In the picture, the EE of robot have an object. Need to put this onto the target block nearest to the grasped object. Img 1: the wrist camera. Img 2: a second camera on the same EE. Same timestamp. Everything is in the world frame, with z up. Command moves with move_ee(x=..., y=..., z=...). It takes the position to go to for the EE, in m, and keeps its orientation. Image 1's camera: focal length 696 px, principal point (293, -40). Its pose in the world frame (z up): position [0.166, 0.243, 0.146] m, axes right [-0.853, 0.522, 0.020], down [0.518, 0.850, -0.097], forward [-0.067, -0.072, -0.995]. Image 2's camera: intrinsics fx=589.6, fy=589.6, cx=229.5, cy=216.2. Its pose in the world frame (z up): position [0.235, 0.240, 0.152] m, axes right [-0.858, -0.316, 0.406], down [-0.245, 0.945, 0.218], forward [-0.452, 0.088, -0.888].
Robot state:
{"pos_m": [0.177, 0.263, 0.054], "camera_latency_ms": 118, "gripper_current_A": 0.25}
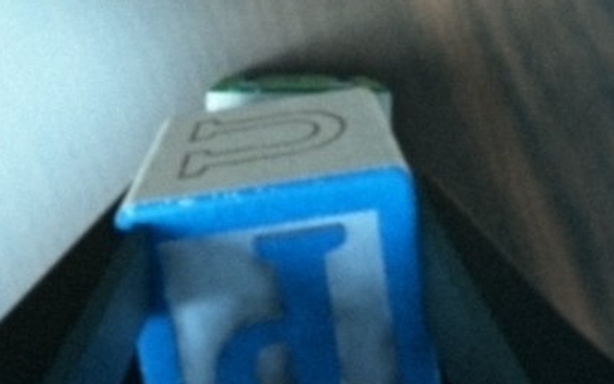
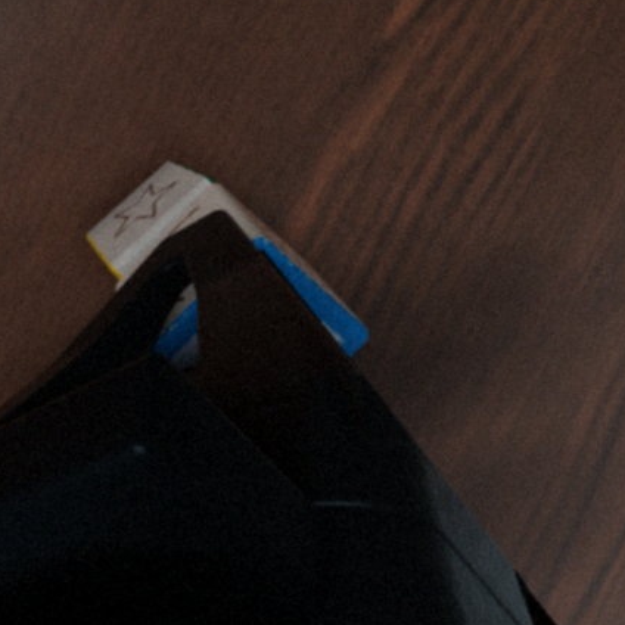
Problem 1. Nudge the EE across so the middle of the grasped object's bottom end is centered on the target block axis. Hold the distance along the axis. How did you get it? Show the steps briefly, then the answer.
Now at [0.177, 0.263, 0.054]
Move by [-0.002, 0.001, 0.000]
x: 0.177 - 0.002 = 0.175
y: 0.263 + 0.001 = 0.264
z: 0.054 + 0.000 = 0.054
Final answer: move_ee(x=0.175, y=0.264, z=0.054)
